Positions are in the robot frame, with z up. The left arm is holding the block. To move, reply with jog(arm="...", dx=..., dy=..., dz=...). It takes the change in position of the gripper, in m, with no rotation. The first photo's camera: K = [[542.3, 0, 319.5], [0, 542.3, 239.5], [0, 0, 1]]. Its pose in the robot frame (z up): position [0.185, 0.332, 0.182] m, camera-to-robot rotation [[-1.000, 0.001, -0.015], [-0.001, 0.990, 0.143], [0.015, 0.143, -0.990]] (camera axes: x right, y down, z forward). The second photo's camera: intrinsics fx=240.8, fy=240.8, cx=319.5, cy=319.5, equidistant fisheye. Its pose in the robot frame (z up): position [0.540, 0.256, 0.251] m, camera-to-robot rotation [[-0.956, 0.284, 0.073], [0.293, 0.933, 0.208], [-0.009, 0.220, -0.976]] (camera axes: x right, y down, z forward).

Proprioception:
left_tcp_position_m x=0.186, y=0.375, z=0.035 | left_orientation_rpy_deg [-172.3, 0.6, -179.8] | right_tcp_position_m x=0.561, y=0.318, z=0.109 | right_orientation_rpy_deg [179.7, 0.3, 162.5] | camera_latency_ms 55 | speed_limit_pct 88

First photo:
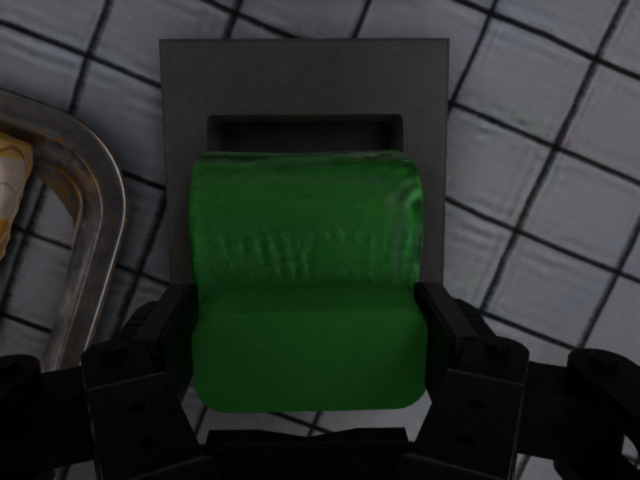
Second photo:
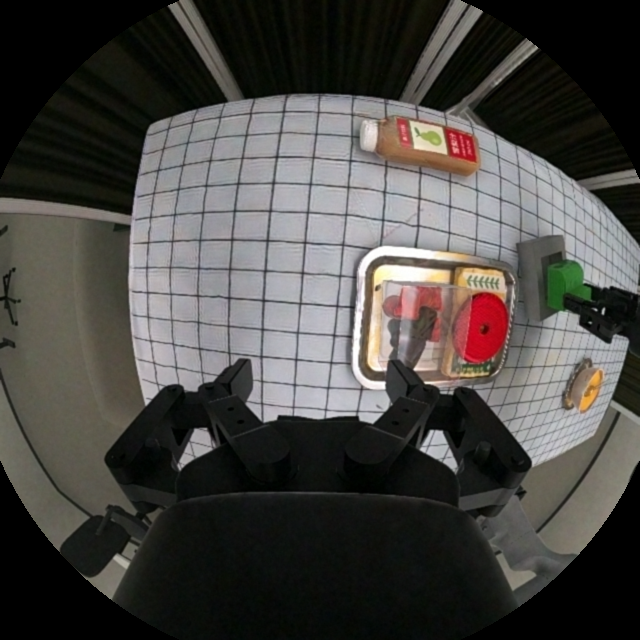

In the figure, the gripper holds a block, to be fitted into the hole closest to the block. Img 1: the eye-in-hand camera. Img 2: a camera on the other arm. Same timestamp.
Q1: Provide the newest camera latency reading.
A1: 55 ms
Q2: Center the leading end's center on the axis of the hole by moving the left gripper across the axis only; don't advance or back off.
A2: jog(arm="left", dx=-0.001, dy=-0.010, dz=0.000)
